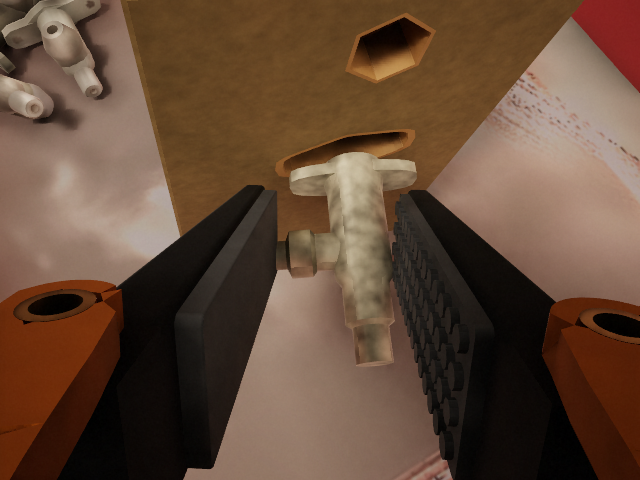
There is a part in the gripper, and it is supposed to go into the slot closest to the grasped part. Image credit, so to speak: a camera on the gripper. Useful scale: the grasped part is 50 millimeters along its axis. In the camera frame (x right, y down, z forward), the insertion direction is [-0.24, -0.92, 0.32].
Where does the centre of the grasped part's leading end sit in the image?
(351, 168)
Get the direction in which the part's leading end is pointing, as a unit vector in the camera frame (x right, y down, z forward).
[-0.08, -0.92, 0.37]
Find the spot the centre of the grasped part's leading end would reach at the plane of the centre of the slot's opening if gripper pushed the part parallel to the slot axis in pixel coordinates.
(347, 154)
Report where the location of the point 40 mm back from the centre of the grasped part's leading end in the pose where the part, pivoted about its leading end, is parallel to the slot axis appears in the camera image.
(396, 318)
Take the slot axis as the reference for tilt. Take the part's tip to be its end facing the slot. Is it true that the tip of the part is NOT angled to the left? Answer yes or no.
yes
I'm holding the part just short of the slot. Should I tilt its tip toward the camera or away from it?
Toward the camera.
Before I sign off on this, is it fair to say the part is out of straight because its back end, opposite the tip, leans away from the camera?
No
